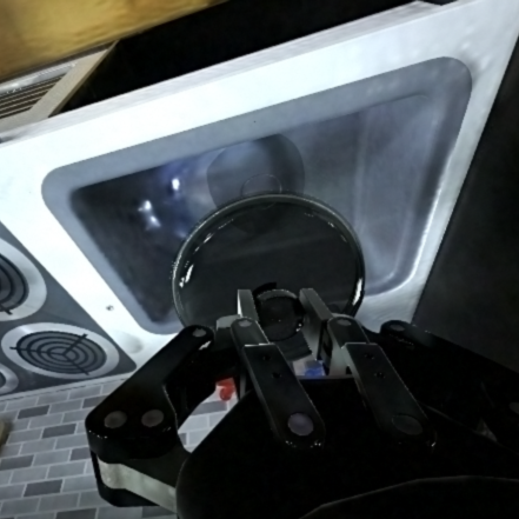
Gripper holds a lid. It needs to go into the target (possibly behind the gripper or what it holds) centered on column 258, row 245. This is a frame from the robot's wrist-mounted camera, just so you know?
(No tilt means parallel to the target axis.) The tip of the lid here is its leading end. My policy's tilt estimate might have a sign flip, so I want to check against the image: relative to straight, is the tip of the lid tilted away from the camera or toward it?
The tip is tilted away from the camera.
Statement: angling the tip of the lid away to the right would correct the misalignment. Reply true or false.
true
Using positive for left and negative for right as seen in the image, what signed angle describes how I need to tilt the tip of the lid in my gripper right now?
-3°
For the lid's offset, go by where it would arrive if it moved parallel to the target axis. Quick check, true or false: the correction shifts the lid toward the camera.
False
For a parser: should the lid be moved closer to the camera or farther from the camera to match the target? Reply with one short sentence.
It should be moved farther from the camera.
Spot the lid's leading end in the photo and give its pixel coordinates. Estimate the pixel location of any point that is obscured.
[266, 286]
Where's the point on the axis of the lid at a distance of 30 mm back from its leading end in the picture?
[275, 314]
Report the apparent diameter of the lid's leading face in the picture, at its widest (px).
195 px
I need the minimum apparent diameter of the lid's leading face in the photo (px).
165 px
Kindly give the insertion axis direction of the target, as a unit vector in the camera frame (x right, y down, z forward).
[-0.06, -0.73, 0.68]
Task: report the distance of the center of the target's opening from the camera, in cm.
23.8 cm
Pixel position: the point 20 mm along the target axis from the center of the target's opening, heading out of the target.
[262, 263]
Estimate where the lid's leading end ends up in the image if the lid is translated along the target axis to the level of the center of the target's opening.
[254, 235]
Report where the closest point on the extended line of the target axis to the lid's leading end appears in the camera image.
[269, 295]
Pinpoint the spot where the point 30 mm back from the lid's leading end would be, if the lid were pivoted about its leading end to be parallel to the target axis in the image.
[275, 326]
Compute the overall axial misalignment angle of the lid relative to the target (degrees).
18°
